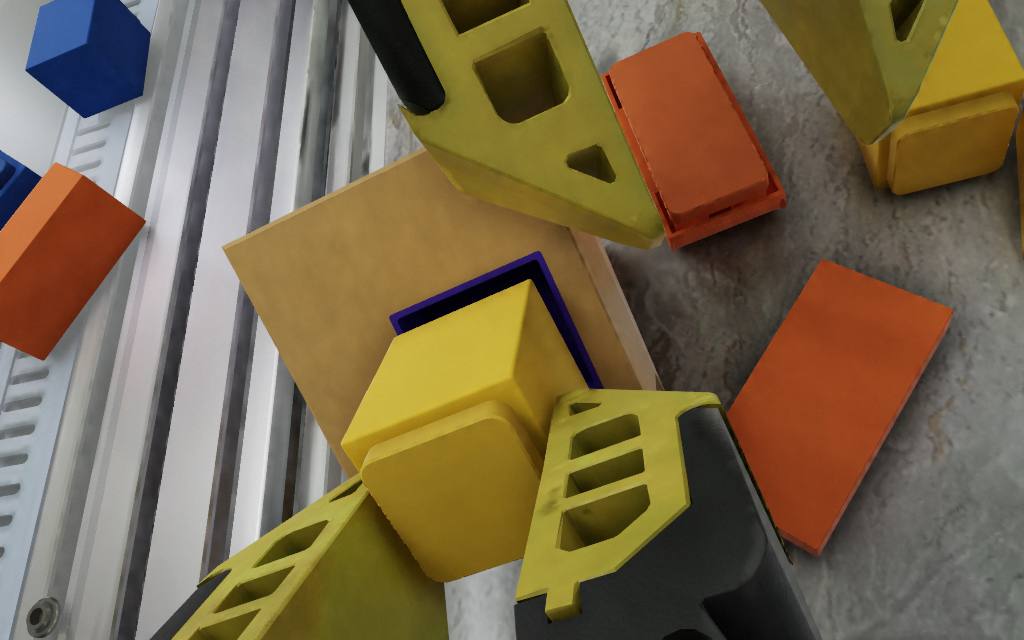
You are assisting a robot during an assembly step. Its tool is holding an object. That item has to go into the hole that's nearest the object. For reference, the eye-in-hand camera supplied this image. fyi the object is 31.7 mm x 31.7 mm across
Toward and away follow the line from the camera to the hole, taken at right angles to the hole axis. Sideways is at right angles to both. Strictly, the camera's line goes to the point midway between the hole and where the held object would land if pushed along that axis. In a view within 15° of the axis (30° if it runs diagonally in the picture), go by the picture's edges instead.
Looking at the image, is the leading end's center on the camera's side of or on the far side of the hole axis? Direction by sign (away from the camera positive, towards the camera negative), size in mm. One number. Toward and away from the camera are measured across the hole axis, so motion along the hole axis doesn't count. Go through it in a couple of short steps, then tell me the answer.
Leading end at [496, 372], hole at [498, 359]
Gap along the axis ≈ 3.0 mm
Pushed straight in, it lands at [498, 367]
Its miss has a component of 6.9 px away from the camera
Scale that way ≈ 4.46 px/mm
Offset = 6.9 / 4.46 = 1.5 mm
So: 1.5
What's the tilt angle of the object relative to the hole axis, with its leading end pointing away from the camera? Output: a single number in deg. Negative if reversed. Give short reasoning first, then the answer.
If it were straight, the object would be seen about 22° from end-on
It's seen about 30° from end-on
Its back end leans 30 - 22 = 8° away from the camera, so its leading end points towards the camera
So: -8
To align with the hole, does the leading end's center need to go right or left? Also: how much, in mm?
left, 0.7 mm
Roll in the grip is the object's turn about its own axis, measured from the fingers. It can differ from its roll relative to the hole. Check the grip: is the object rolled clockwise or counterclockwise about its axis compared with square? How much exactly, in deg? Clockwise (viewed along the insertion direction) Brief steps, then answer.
Across its leading end, its midline runs from [430, 398] to [566, 344]
Square in the fingers, that would run from [429, 398] to [566, 345]
So it's rolled about 1° counterclockwise
So: counterclockwise, 1 degree
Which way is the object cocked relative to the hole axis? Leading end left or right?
left
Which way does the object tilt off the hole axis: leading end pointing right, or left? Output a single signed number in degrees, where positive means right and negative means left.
-6
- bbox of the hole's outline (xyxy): [396, 258, 602, 452]
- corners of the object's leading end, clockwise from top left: [392, 337], [531, 277], [598, 406], [465, 456]
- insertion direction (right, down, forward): [0.15, -0.28, 0.95]
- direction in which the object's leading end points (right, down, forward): [0.10, -0.43, 0.90]
